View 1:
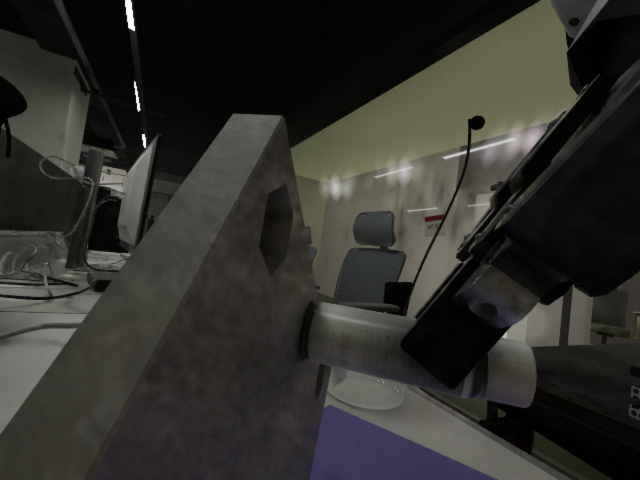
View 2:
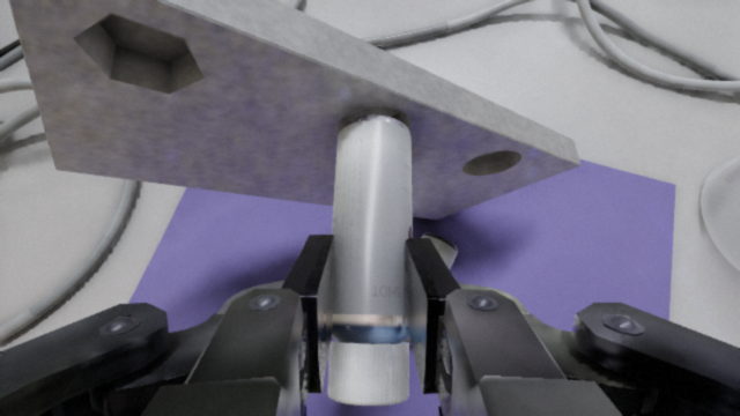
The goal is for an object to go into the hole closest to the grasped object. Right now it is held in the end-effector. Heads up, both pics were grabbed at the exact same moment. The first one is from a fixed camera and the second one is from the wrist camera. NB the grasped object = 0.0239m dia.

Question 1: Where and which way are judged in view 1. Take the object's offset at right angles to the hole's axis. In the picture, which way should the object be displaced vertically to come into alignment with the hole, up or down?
Down

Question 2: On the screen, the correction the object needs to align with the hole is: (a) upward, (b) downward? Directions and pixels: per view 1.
(b) downward

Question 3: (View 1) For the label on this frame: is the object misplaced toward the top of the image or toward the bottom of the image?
Top

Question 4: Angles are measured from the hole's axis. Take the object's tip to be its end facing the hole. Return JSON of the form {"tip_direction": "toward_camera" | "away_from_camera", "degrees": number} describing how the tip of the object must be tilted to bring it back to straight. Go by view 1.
{"tip_direction": "toward_camera", "degrees": 6}

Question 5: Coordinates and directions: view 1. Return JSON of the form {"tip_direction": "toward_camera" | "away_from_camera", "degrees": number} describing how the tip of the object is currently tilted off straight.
{"tip_direction": "away_from_camera", "degrees": 6}

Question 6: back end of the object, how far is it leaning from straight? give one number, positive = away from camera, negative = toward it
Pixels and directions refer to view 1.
-6°
